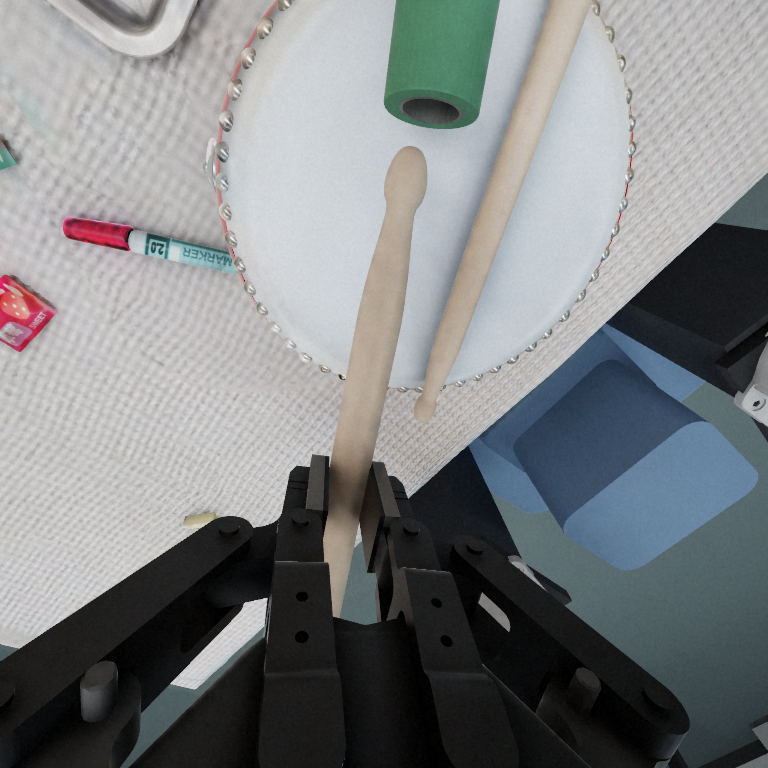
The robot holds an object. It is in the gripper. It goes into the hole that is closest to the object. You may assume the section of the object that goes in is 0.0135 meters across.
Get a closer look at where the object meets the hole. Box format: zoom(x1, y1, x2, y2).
zoom(230, 0, 570, 340)
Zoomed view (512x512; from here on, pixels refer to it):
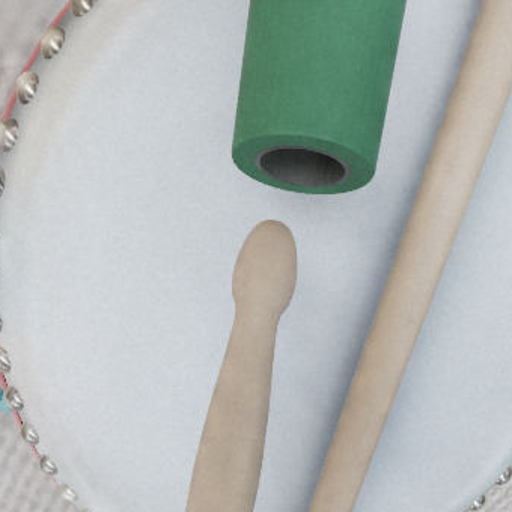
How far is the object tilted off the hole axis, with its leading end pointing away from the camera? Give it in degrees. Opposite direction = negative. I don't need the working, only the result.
1
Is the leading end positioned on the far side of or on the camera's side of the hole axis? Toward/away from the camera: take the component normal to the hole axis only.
camera's side
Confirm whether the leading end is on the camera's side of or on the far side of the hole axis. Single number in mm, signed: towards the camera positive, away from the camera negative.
8
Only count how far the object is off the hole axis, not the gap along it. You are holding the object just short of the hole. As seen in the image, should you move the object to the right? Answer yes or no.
Yes
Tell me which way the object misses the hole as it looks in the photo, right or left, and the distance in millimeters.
Left, 4 millimeters
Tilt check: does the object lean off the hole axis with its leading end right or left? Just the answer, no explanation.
right
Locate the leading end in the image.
(275, 222)
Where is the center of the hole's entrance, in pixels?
(302, 167)
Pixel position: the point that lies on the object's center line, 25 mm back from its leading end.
(250, 349)
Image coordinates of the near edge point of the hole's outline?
(305, 149)
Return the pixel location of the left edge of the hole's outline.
(259, 161)
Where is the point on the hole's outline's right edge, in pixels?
(345, 174)
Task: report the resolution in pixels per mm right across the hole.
4.7
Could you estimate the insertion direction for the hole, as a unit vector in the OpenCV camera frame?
[0.14, -0.95, -0.28]
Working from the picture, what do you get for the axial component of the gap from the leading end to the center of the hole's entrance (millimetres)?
13
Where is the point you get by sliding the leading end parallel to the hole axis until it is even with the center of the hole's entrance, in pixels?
(286, 148)
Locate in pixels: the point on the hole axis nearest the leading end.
(291, 236)
